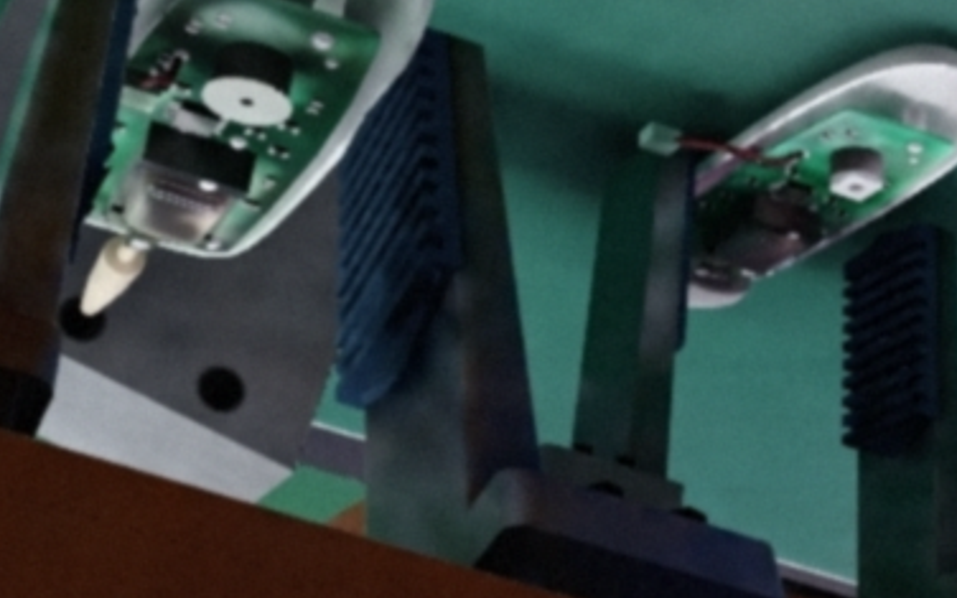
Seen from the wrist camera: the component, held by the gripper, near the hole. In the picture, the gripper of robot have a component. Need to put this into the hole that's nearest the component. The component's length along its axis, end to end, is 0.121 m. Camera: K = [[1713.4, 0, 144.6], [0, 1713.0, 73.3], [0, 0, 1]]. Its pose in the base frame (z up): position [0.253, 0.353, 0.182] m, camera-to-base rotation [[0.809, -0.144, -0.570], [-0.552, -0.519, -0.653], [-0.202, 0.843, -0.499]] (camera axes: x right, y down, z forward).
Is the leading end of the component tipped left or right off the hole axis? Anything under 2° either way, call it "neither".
neither
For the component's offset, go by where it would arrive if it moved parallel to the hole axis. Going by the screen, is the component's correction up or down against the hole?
The correction is up on the screen.
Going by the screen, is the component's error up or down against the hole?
The error is down on the screen.
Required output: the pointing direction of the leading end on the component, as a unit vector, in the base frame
[-0.76, -0.65, 0.00]
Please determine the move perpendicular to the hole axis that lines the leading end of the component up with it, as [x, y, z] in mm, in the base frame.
[0.4, -0.5, -1.8]
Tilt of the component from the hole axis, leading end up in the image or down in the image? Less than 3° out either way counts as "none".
none
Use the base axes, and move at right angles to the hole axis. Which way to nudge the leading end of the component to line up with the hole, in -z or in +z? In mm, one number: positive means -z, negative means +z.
1.8
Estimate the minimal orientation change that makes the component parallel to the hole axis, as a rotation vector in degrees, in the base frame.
[0, 0, 0]
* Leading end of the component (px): [88, 307]
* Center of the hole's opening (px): [81, 318]
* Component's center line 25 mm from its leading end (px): [125, 253]
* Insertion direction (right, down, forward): [-0.25, 0.45, 0.86]
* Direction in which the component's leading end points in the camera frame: [-0.25, 0.45, 0.86]
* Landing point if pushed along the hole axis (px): [75, 327]
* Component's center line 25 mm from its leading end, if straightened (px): [125, 253]
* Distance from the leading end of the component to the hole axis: 2.0 mm
